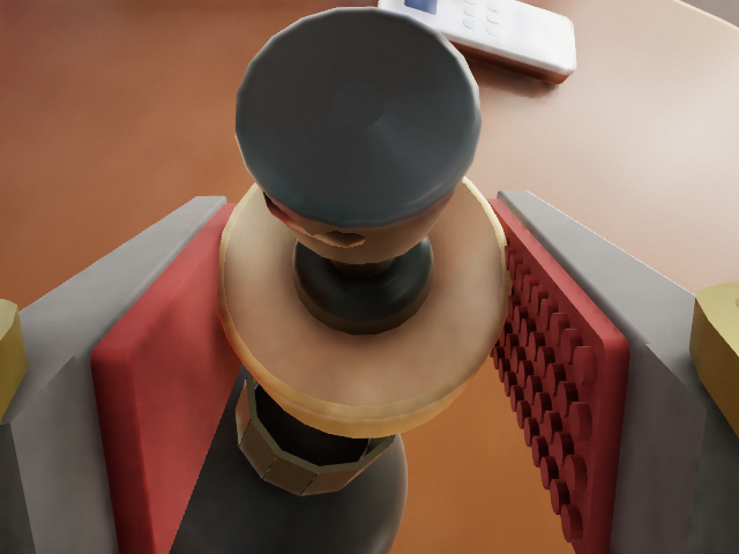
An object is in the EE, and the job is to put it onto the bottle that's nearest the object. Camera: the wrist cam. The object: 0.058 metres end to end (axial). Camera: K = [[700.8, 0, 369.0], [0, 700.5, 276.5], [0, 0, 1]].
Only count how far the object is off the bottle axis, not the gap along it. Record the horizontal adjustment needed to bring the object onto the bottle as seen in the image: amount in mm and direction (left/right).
1.8 mm right

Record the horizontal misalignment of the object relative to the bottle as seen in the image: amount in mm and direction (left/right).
1.8 mm left

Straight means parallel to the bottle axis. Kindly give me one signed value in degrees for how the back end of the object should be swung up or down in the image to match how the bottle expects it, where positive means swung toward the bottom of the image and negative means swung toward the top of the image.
-11.1°

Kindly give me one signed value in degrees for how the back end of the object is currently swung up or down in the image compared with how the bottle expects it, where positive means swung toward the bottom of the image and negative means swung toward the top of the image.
+11.1°

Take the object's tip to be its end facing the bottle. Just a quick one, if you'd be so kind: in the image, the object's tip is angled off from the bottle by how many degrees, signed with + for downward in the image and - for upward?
-11.1°

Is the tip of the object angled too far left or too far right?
Too far right
